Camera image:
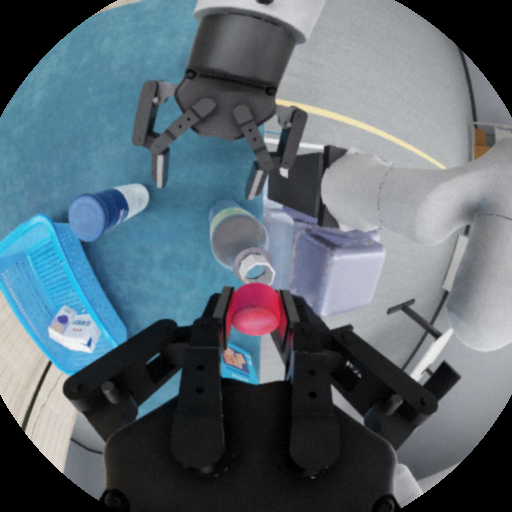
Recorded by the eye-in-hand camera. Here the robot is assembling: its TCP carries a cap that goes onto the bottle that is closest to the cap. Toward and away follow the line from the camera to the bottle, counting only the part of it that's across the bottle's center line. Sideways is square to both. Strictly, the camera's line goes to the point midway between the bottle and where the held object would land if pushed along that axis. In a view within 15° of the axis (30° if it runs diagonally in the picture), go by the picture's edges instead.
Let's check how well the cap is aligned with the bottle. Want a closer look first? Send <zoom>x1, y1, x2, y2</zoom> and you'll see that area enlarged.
<zoom>200, 240, 310, 350</zoom>
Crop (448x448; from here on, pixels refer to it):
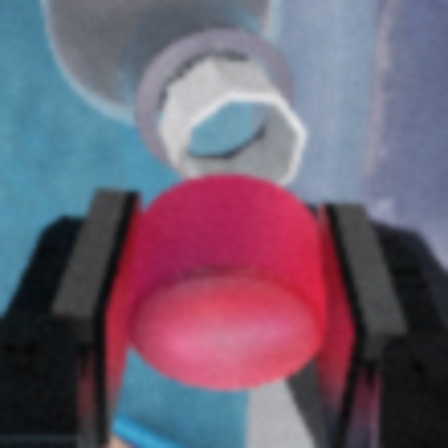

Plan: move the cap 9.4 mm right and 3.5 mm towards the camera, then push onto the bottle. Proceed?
Not yet. Swing the cap's back end 17° right and 3° towards the camera, pivoting on its leading end. Then make that move, and guide it straight on.

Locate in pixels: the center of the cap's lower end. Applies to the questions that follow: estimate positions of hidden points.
(226, 245)

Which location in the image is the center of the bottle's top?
(242, 152)

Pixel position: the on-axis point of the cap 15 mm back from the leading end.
(225, 314)

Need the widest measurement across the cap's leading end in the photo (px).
184 px

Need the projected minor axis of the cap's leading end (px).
130 px

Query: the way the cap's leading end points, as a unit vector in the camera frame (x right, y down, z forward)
[0.01, -0.53, 0.85]

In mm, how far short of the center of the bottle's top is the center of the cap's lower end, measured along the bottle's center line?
17.7 mm

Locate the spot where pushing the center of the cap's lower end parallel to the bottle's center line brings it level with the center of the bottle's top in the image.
(202, 189)

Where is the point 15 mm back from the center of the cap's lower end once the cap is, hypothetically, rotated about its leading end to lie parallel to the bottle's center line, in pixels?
(252, 301)

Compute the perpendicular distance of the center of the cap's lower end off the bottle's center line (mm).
10.0 mm
